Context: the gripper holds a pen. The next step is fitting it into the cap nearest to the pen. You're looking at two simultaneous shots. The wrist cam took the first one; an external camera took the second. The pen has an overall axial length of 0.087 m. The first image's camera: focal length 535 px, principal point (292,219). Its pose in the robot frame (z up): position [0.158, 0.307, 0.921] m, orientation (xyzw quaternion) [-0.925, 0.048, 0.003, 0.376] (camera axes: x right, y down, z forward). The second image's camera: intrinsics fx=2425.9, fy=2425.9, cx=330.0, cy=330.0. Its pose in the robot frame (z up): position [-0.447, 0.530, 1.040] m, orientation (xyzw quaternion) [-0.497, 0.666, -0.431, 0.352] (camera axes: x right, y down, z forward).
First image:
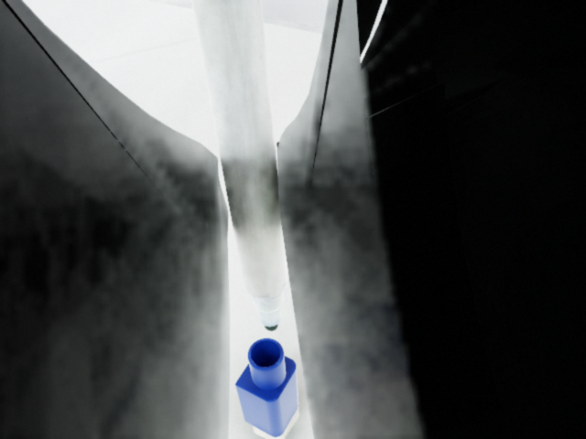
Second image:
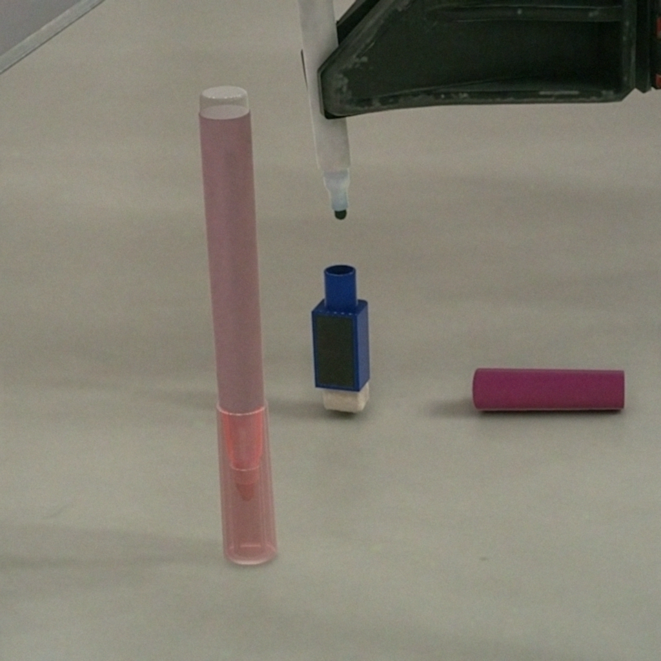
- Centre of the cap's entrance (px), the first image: (265,353)
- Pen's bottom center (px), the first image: (271,328)
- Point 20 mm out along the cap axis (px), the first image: (258,306)
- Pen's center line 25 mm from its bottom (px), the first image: (261,249)
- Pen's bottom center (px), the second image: (341,219)
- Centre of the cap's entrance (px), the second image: (339,269)
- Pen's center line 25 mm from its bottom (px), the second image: (330,133)
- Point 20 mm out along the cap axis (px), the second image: (336,200)
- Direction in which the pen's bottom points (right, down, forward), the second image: [0.12, 0.91, 0.41]
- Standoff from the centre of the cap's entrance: 13.5 mm
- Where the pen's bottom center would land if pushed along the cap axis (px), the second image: (343,266)
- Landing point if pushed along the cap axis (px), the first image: (275,358)

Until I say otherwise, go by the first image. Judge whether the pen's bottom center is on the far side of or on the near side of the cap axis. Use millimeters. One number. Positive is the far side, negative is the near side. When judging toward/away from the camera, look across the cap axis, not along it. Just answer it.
-1.8

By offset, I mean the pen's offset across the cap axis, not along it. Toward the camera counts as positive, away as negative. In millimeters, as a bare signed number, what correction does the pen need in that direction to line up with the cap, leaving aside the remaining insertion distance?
-1.8

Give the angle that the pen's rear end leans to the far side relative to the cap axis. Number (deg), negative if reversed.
5

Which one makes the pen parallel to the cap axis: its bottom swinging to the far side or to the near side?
Far side

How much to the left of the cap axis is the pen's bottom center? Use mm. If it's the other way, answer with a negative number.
-2.3

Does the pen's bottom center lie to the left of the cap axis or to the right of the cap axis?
Right

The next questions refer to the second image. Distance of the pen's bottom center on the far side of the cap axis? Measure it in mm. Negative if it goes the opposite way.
2.7
